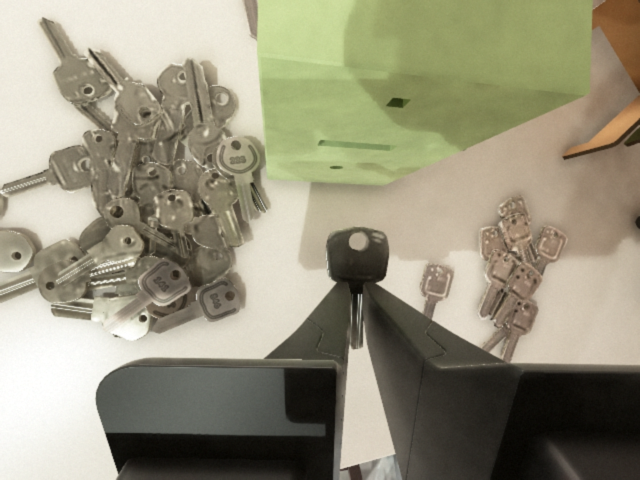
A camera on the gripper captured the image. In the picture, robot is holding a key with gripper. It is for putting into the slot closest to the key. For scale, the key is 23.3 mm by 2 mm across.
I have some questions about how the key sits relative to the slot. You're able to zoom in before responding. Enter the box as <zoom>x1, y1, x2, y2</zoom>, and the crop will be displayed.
<zoom>190, 90, 490, 390</zoom>
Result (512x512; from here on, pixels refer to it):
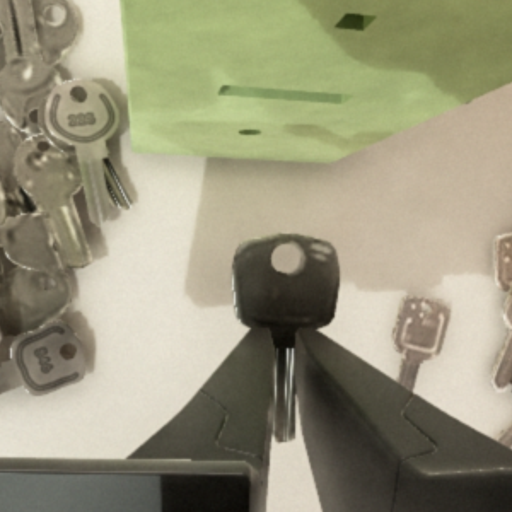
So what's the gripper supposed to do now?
Swing the key's rear end 6° nearer to the camera, pivoting on its leading end. Turn it 9° clockwise, as seen from its rear end. Shift the key 3.1 mm nearer to the camera. Then slide it straight in.
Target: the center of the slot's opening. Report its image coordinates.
[285, 95]
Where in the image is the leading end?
[286, 232]
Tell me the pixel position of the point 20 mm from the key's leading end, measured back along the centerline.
[284, 324]
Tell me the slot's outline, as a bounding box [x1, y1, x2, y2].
[217, 84, 355, 104]
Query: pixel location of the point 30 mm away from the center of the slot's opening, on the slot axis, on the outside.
[282, 239]
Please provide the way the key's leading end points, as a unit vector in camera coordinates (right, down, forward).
[0.01, -0.99, -0.11]
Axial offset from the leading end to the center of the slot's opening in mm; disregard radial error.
28.4 mm
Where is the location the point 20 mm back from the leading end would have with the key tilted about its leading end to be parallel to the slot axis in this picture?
[284, 326]
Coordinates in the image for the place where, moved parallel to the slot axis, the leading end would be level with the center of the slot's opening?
[289, 99]
